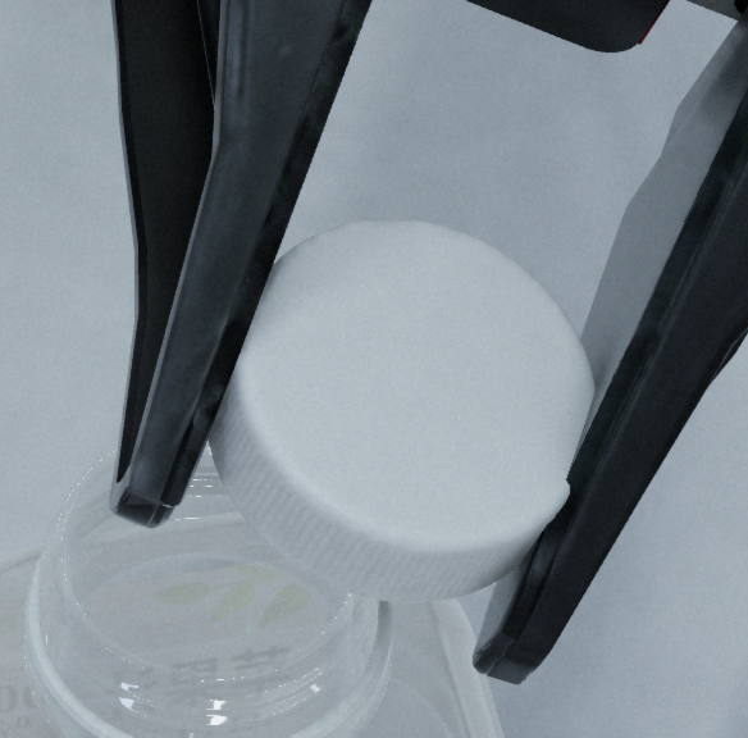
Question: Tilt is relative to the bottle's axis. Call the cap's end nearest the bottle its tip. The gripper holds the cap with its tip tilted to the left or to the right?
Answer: The tip is tilted to the left.

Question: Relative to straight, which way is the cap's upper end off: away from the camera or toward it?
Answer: Its upper end is off toward the camera.

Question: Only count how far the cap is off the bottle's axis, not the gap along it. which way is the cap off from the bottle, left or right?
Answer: right

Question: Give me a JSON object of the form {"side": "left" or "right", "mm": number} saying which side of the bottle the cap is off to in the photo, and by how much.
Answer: {"side": "right", "mm": 17.9}
